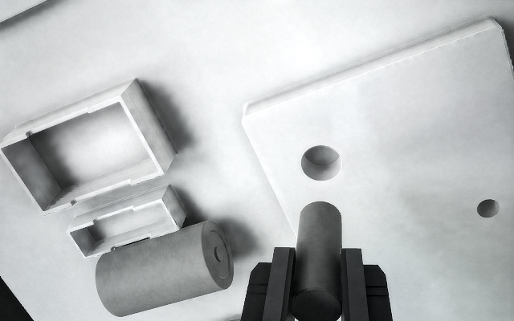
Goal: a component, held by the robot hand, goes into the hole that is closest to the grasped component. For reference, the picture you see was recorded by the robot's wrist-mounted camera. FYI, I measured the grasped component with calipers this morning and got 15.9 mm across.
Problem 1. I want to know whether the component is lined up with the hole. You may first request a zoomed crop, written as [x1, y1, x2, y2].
[200, 70, 450, 320]
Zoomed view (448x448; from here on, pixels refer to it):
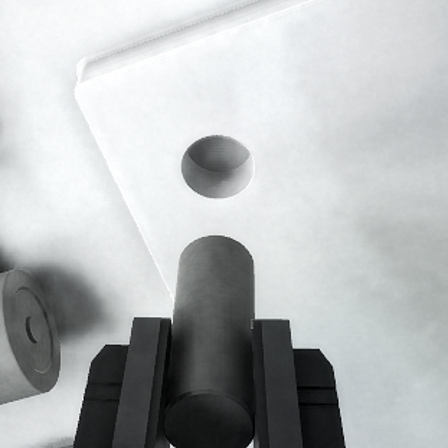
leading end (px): (216, 265)
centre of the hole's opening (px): (217, 167)
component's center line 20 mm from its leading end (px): (213, 323)
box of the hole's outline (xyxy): [181, 135, 253, 198]
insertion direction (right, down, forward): [0.12, -0.46, 0.88]
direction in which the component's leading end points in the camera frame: [0.12, -0.47, 0.87]
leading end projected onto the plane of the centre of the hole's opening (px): (219, 195)
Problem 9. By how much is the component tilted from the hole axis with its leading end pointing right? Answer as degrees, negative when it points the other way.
0
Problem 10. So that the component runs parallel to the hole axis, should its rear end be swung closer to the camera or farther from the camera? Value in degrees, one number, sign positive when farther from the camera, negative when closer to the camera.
-1
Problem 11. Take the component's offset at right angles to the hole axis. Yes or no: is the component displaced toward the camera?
No
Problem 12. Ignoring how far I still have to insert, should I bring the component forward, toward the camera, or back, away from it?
I should bring it forward.
